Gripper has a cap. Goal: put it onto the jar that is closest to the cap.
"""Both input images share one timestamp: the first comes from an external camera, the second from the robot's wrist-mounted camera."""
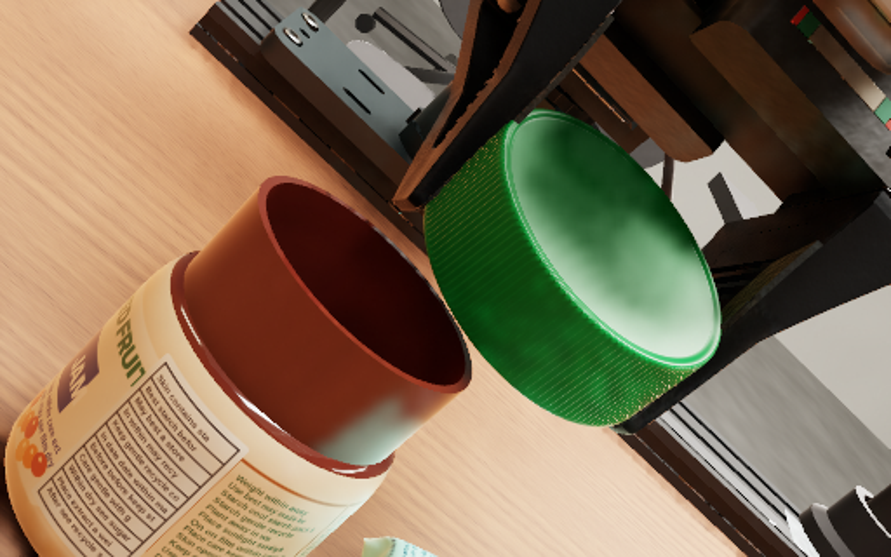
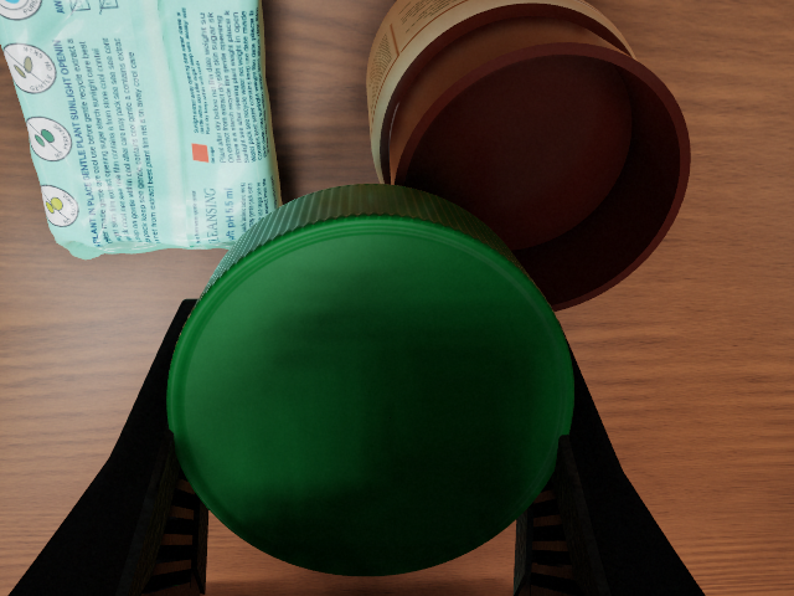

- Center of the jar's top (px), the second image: (541, 198)
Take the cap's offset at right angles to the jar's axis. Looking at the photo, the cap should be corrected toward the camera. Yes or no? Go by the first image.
Yes
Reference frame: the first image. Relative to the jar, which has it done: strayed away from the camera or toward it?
away
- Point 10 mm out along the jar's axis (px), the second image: (554, 222)
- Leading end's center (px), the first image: (538, 293)
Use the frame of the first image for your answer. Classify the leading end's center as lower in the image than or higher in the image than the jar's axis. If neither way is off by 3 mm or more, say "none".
Lower
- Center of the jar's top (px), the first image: (368, 281)
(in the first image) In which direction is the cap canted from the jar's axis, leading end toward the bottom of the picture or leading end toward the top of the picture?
Up
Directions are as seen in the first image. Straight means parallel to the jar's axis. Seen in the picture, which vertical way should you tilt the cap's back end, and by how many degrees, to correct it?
Up, 4°
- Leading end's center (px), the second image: (370, 353)
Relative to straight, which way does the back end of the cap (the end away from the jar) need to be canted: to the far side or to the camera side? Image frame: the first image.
Far side
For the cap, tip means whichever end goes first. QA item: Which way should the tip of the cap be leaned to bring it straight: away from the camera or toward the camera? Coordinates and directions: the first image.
The tip should be leaned 15° toward the camera.
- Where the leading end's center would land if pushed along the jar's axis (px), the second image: (368, 308)
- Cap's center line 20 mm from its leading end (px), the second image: (374, 403)
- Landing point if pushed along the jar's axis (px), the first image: (491, 336)
